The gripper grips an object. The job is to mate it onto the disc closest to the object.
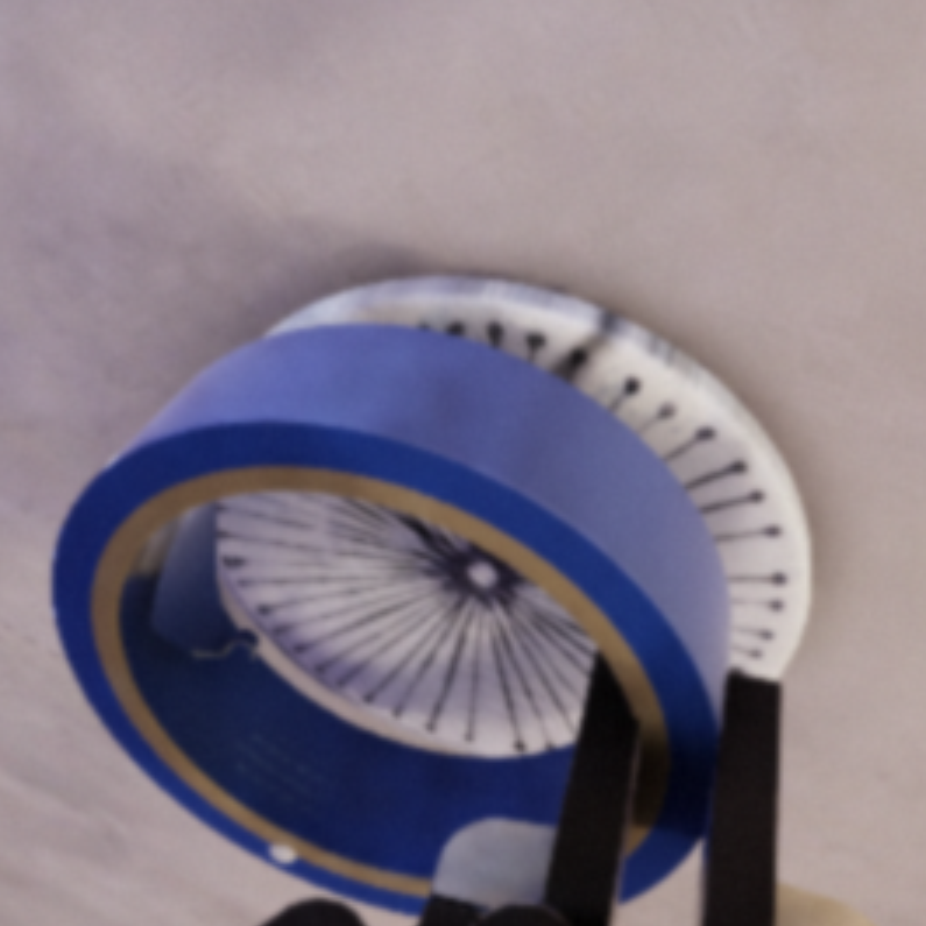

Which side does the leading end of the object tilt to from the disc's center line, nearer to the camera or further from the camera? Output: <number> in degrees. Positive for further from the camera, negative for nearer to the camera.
+3

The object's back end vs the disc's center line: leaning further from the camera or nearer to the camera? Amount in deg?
3° nearer

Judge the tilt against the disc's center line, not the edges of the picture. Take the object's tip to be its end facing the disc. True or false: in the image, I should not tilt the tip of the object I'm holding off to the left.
False

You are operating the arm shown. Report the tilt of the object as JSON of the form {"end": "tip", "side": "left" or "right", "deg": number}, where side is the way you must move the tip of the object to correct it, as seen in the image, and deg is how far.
{"end": "tip", "side": "left", "deg": 2}

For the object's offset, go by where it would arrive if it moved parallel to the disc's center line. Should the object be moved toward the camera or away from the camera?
away from the camera

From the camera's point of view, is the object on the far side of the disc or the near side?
The near side

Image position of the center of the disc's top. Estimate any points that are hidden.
[479, 572]

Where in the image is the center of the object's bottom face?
[418, 594]

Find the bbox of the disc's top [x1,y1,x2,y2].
[192, 296, 810, 768]

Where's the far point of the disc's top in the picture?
[413, 738]

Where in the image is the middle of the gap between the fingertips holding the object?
[681, 714]

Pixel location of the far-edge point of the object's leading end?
[359, 763]

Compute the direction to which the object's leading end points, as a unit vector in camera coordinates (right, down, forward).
[0.27, -0.52, 0.81]

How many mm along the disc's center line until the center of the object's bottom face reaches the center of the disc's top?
11.1 mm

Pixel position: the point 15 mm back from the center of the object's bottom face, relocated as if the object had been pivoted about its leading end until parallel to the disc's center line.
[387, 669]

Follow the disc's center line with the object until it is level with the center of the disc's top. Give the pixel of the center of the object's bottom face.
[437, 545]
